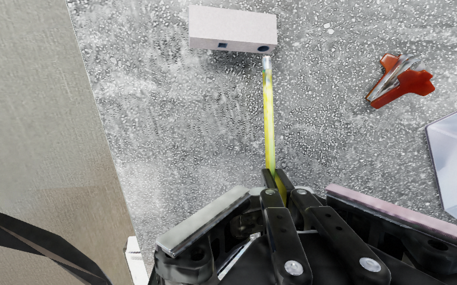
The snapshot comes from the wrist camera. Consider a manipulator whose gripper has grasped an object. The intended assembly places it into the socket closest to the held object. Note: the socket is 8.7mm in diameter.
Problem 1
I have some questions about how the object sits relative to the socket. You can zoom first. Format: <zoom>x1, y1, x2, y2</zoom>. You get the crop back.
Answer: <zoom>210, 20, 310, 120</zoom>
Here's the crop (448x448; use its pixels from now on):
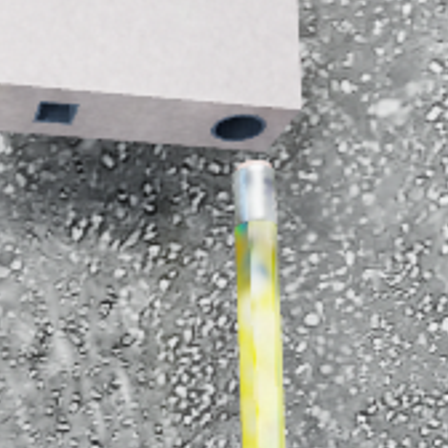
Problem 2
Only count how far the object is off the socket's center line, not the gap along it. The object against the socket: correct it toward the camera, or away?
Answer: away
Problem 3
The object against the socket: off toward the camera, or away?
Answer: toward the camera
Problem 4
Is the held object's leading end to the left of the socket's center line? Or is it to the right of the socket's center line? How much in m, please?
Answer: 0.0021 m right
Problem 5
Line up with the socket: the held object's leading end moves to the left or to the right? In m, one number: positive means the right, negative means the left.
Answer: -0.0021
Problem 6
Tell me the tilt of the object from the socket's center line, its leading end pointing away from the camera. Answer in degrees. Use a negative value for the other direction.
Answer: -1
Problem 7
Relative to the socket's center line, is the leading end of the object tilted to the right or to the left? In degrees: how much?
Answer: 0°
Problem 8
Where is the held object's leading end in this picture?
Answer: (251, 166)
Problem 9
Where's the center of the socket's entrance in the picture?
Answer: (238, 128)
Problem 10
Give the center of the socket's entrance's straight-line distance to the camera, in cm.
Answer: 19.8 cm
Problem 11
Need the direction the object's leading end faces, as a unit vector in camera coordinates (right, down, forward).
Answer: [-0.02, -1.00, 0.05]
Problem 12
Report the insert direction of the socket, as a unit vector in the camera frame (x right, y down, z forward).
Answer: [-0.03, -1.00, 0.07]
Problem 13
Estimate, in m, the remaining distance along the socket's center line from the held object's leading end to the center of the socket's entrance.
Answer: 0.0084 m
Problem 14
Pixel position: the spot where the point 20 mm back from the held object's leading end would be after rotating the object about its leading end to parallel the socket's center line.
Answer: (256, 273)
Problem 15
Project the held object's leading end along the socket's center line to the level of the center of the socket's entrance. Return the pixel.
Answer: (249, 121)
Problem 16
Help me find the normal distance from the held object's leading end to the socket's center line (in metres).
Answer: 0.0029
